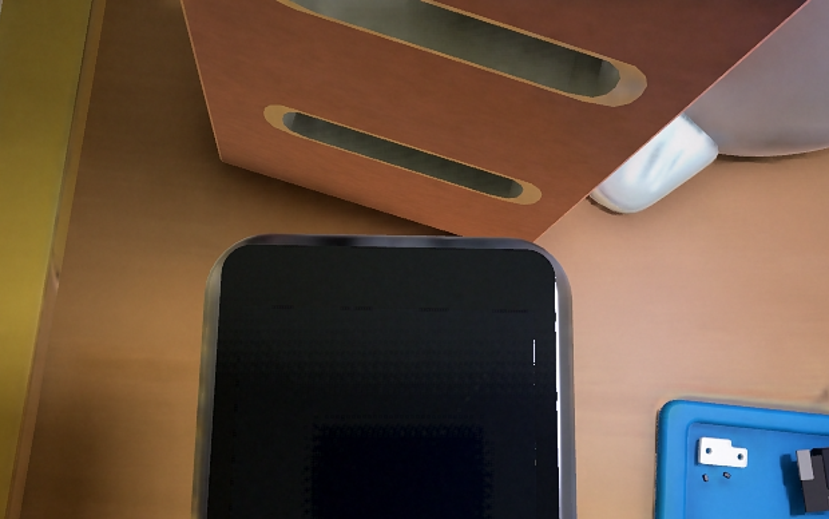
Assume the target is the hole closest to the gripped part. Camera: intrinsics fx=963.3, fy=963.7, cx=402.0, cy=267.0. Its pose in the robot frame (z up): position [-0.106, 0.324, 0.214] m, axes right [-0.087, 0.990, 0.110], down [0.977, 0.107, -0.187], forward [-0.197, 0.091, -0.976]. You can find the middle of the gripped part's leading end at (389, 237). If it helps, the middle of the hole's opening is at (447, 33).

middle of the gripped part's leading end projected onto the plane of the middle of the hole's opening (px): (450, 35)
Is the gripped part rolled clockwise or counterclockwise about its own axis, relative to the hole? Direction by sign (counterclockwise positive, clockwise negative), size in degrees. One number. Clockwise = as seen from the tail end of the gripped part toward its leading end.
7
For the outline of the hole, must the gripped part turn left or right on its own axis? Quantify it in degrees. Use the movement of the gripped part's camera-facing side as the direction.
7° right
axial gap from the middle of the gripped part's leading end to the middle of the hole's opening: 29 mm
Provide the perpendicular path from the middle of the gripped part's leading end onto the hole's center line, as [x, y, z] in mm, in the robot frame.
[-0.1, -0.4, 0.4]
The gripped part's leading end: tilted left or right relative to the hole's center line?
left
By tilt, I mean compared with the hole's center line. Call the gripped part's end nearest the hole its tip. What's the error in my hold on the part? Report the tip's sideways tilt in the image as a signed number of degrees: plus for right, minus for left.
-15°
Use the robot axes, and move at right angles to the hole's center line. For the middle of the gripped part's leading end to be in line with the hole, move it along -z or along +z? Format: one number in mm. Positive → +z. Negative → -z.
0
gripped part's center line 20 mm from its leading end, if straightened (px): (343, 391)
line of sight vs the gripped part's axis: 76°
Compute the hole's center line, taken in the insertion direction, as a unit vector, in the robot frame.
[-0.98, 0.19, 0.00]
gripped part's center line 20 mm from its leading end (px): (386, 397)
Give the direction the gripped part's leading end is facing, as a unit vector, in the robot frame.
[-1.00, -0.07, -0.02]
